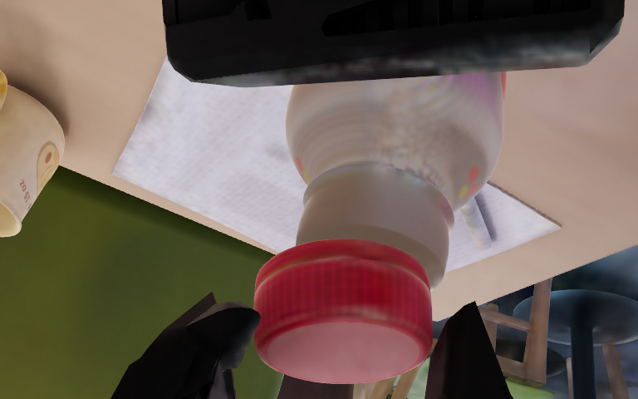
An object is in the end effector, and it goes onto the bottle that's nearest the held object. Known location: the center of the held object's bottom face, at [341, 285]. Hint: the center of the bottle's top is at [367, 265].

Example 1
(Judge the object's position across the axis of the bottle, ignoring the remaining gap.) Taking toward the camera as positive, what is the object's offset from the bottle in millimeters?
1.2 mm
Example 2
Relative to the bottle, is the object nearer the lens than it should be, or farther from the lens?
Nearer
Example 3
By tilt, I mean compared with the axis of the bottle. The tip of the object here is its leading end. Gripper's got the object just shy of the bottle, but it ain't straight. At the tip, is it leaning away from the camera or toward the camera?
Away
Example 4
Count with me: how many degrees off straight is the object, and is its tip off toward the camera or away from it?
4 degrees, away from the camera.
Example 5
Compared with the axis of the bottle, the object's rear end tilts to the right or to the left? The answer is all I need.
Right
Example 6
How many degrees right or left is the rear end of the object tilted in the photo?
11° right.
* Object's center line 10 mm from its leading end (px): [342, 324]
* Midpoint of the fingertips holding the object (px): [343, 314]
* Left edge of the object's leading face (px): [255, 282]
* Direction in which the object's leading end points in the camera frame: [0.01, -0.79, 0.61]
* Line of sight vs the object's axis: 61°
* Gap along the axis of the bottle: 7.3 mm
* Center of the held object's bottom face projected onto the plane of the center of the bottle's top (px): [347, 259]
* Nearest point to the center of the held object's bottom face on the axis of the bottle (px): [363, 292]
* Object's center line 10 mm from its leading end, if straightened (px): [334, 324]
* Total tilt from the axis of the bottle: 12°
